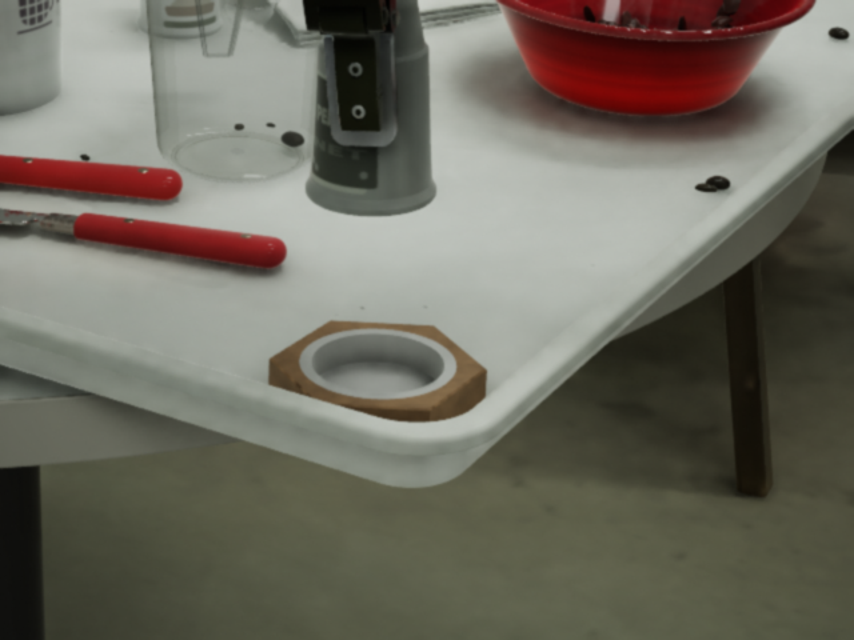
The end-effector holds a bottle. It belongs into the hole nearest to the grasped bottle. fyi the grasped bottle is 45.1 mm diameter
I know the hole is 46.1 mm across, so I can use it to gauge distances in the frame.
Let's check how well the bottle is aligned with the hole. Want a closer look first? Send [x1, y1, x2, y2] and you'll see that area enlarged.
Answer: [220, 30, 590, 400]
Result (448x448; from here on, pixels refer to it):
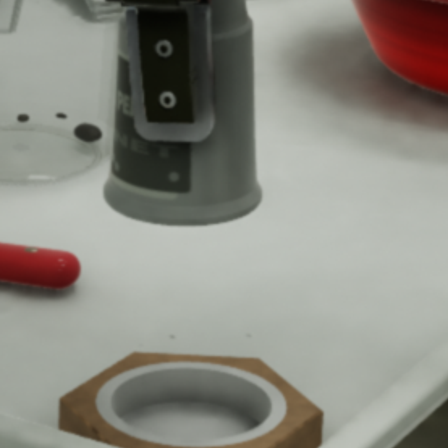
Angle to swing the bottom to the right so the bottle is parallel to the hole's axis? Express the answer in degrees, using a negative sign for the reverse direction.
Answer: -1
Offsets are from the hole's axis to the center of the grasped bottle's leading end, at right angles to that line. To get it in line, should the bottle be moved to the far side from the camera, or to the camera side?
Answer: To the camera side, 18.9 mm.
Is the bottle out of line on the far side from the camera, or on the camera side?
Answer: On the far side from the camera, 18.9 mm.
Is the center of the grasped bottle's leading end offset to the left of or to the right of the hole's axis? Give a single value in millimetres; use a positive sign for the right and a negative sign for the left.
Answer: -4.7
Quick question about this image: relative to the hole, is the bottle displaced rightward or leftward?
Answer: It's displaced leftward.
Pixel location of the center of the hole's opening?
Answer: (191, 403)
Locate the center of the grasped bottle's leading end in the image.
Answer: (182, 197)
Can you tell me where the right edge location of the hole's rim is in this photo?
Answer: (271, 406)
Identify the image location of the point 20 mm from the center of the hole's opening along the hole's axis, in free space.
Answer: (193, 340)
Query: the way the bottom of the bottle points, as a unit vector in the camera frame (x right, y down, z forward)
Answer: [-0.03, 0.91, 0.41]
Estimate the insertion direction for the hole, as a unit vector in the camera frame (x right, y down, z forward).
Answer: [-0.04, 0.90, 0.43]
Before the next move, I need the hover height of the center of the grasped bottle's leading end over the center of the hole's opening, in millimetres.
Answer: 55.7 mm
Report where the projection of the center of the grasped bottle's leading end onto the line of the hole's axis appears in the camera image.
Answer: (198, 224)
